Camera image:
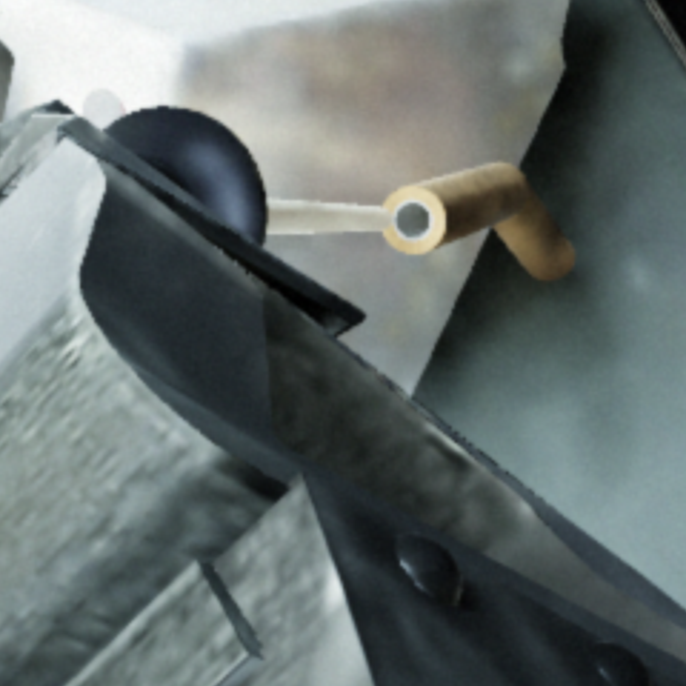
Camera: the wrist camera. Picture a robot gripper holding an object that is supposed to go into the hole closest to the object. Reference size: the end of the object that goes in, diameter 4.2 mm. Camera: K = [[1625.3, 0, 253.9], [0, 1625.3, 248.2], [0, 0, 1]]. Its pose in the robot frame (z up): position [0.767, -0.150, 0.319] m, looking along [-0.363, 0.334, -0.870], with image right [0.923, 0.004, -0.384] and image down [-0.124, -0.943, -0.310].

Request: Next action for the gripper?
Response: Tilt the object's back end 6 degrees down in the image and 3 degrees farther from the camera, pivoting on its leading end. Move the object 0.0017 m down in the image and 0.0037 m closer to the camera. Then guide it straight in.

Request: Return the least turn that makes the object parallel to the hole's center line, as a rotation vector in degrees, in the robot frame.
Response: [6, -2, 0]

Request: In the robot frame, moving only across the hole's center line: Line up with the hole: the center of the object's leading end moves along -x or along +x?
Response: +x

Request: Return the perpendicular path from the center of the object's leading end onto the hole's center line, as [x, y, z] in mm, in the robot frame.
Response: [3.9, -1.0, -0.3]
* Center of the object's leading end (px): (382, 218)
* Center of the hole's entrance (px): (412, 220)
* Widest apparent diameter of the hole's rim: 36 px
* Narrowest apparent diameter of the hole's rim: 34 px
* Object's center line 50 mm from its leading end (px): (263, 216)
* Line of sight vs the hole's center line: 18 degrees
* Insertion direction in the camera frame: [0.39, -0.12, 0.91]
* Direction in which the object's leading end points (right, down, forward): [0.38, -0.01, 0.93]
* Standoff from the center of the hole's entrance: 0.0026 m
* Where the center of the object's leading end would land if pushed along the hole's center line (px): (388, 217)
